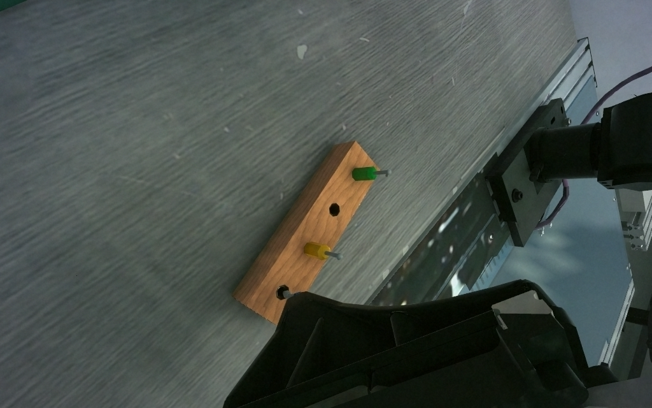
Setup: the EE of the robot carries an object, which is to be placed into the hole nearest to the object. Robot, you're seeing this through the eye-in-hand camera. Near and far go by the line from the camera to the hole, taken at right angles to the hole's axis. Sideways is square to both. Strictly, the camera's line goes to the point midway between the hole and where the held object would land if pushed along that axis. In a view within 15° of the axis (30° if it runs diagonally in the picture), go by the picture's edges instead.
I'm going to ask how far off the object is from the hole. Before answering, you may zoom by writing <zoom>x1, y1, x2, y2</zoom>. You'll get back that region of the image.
<zoom>230, 240, 330, 340</zoom>
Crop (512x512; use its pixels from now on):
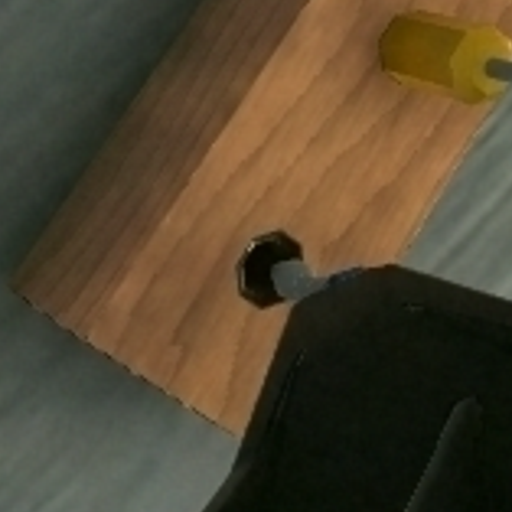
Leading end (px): (276, 270)
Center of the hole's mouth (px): (270, 269)
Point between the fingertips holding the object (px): (431, 309)
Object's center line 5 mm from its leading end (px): (296, 281)
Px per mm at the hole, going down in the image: 8.7
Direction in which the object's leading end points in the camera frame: [-0.57, -0.03, 0.82]
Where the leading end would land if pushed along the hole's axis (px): (254, 259)

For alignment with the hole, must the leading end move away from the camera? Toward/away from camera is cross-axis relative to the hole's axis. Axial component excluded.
Yes

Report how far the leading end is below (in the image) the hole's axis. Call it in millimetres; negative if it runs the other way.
-0.2
